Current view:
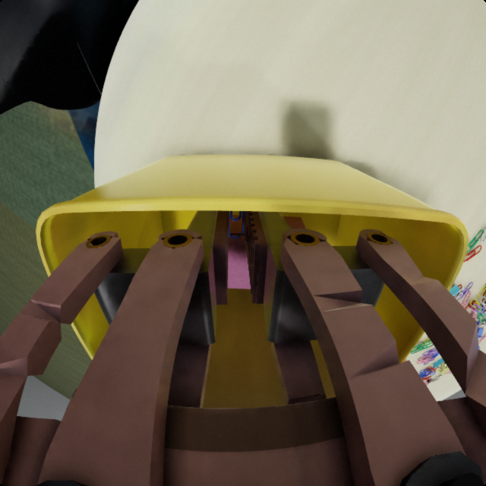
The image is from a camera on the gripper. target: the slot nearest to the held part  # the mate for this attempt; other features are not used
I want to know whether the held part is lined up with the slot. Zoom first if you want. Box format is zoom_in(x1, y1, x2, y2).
zoom_in(190, 180, 290, 280)
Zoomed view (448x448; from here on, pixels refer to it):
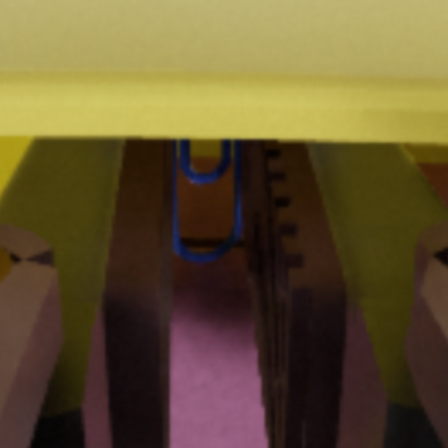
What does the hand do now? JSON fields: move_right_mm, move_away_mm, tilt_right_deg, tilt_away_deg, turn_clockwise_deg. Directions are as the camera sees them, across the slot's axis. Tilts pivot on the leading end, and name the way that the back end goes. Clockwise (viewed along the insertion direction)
{"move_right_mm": 0.4, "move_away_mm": 7.3, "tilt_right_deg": 0, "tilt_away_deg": 0, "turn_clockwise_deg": 26}
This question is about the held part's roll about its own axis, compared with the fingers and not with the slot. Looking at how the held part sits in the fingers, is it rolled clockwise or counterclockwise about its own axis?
counterclockwise
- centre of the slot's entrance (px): (209, 243)
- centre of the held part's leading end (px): (206, 261)
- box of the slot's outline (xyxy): [165, 237, 254, 249]
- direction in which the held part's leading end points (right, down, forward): [-0.01, 0.88, 0.47]
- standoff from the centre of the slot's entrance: 1.3 mm
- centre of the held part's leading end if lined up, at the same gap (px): (209, 233)
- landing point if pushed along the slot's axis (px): (206, 271)
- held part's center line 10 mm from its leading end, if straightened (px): (205, 179)
